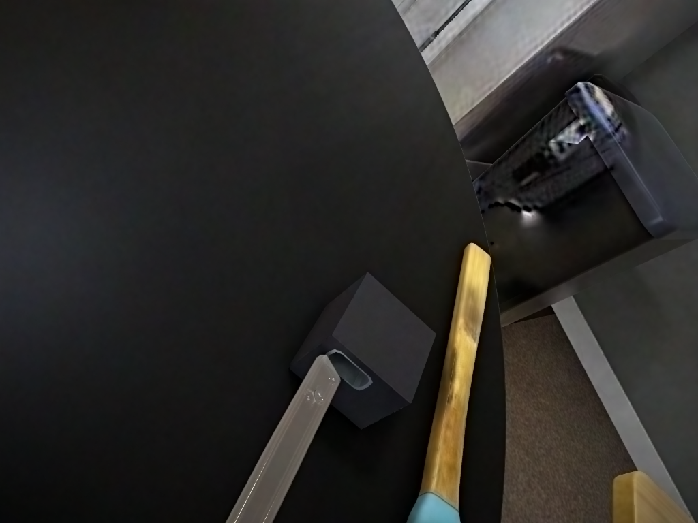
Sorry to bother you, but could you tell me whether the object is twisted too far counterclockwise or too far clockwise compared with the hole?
Clockwise
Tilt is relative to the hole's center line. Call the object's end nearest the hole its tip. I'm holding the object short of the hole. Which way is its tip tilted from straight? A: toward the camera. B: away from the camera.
B
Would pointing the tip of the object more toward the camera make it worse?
No
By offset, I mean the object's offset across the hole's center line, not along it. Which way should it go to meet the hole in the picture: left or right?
Right
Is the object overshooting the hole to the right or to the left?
left
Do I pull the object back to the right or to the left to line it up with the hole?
right
